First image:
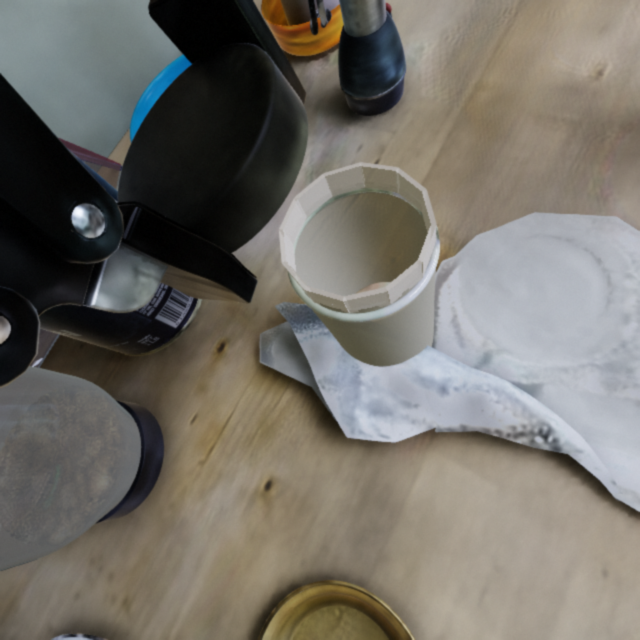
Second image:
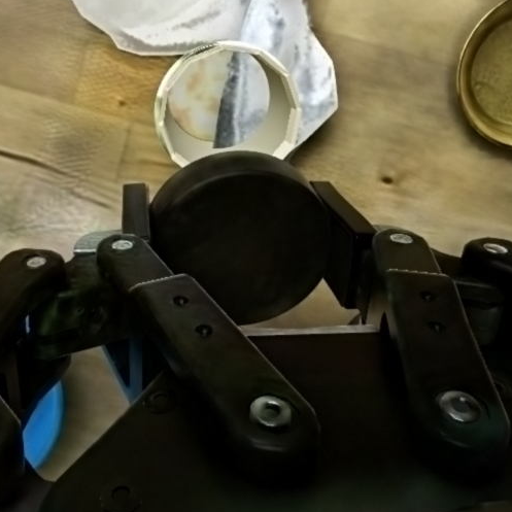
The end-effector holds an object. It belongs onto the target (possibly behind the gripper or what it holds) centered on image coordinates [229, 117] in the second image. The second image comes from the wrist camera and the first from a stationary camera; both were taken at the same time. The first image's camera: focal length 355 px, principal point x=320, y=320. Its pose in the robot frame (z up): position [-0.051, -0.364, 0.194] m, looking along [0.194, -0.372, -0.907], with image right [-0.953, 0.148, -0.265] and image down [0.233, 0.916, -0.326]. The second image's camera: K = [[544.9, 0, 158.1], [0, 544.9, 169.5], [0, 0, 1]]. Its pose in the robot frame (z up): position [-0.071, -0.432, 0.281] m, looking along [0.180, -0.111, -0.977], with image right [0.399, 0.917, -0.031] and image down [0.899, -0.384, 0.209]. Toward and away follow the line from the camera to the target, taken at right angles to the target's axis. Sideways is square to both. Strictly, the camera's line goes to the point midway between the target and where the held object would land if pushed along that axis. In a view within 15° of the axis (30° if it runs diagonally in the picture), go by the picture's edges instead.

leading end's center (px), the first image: x=226, y=172
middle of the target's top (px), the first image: x=352, y=227
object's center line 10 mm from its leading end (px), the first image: x=195, y=146
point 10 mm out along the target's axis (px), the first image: x=345, y=205
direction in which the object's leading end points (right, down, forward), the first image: [0.50, 0.26, 0.82]
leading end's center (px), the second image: x=232, y=229
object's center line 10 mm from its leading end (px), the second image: x=239, y=248
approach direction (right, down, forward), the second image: [0.03, -0.21, 0.98]
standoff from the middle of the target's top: 2.06 cm
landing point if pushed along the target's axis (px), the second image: x=225, y=209
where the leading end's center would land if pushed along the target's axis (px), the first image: x=260, y=219
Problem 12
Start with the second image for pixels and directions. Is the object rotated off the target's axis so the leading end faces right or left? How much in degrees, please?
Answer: 5° left
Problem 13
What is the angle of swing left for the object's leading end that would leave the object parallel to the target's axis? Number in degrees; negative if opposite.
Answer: -5
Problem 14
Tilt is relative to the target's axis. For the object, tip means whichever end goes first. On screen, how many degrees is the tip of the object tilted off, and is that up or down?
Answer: 14°, up
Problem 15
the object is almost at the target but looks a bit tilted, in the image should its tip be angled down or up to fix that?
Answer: its tip should be angled down.
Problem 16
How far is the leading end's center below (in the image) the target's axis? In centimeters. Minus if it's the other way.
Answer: +2.98
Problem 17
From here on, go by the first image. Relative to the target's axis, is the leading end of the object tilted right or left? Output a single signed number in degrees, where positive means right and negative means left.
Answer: +14
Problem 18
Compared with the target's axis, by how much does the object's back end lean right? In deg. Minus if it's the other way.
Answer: -14
